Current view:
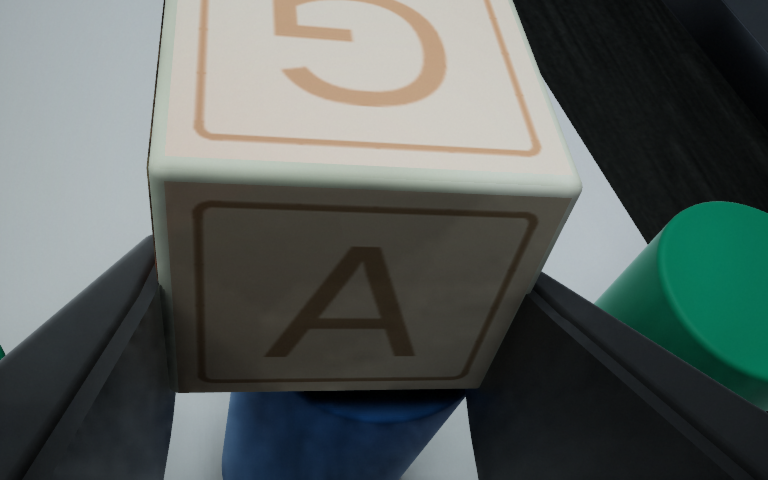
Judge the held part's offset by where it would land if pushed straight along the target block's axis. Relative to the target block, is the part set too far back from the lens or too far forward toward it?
Too far forward toward the lens, 2 mm.

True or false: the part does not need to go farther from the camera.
False

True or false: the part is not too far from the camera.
True

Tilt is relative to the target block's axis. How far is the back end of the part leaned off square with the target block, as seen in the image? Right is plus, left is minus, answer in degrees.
-3°

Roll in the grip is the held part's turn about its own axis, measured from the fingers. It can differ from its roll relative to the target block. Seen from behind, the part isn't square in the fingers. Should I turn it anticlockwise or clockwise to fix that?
clockwise

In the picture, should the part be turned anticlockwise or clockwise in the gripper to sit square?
clockwise

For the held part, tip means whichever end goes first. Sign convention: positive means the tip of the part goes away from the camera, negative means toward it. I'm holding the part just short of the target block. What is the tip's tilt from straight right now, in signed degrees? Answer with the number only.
-7

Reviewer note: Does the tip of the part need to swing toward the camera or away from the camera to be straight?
The tip needs to swing 7° away from the camera.

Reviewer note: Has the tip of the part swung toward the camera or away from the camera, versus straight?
The tip has swung 7° toward the camera.

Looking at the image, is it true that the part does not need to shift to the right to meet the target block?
No

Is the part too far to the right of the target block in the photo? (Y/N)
N

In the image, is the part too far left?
Yes
